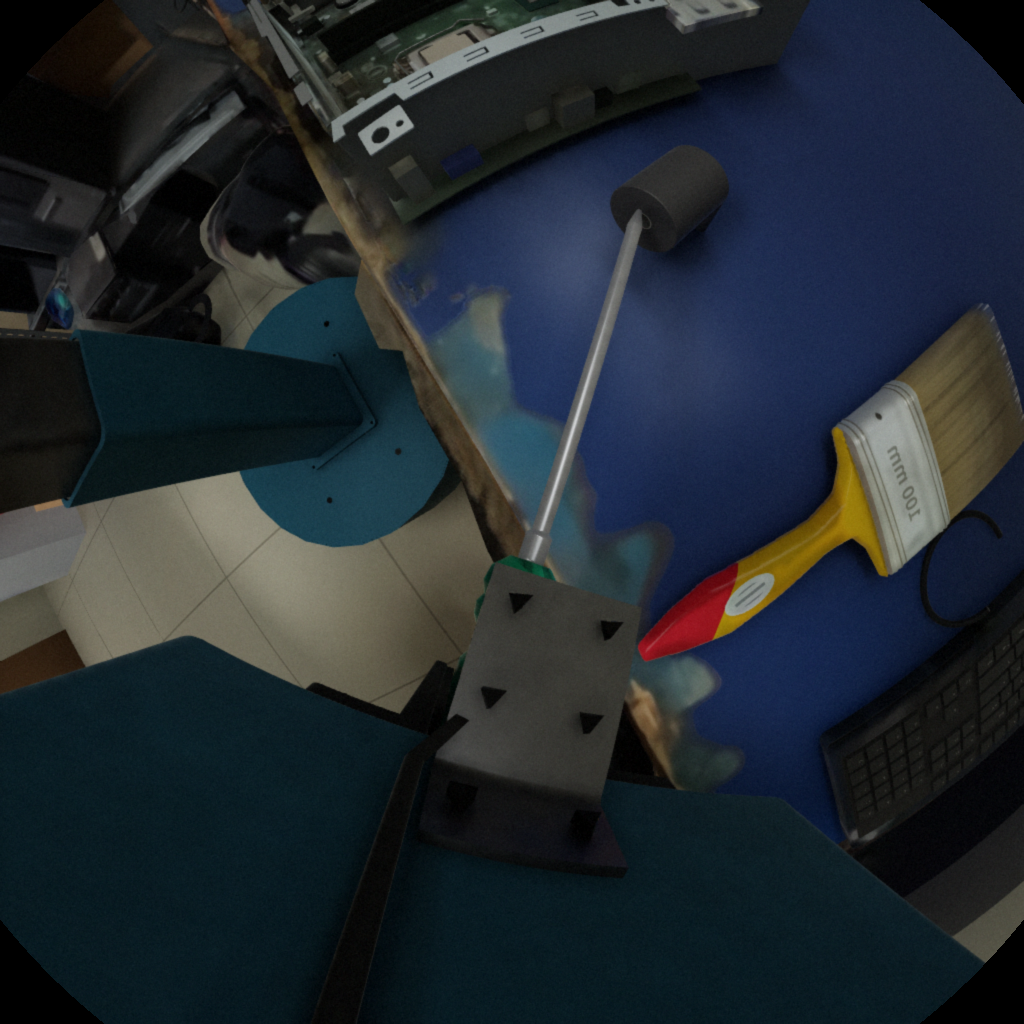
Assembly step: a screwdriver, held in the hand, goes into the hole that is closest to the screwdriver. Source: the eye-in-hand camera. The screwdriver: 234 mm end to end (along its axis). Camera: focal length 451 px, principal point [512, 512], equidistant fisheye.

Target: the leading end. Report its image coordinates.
[639, 210]

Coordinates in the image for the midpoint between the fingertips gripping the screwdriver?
[478, 704]

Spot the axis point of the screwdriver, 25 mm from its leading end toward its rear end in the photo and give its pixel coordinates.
[627, 250]

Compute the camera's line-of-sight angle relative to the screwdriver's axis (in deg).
45.2

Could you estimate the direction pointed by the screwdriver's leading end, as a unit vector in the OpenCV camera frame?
[0.32, -0.94, 0.06]

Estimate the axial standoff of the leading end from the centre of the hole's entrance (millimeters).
3

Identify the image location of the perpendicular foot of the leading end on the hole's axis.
[639, 223]

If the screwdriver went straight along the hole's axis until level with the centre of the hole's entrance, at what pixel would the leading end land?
[642, 207]

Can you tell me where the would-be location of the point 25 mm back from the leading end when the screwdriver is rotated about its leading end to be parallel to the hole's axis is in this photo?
[603, 239]

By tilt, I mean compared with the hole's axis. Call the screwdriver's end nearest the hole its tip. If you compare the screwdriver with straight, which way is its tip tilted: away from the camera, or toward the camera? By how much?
Away from the camera, 9.9 degrees

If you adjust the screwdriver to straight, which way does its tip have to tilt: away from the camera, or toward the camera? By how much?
Toward the camera, 9.9 degrees

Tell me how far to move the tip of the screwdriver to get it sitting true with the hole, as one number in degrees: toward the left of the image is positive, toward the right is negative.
-22.2°

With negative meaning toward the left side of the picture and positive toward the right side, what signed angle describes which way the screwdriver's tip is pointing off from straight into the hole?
-22.2°

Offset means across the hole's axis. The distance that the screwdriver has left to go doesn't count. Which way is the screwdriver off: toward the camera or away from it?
Toward the camera, 7 mm.
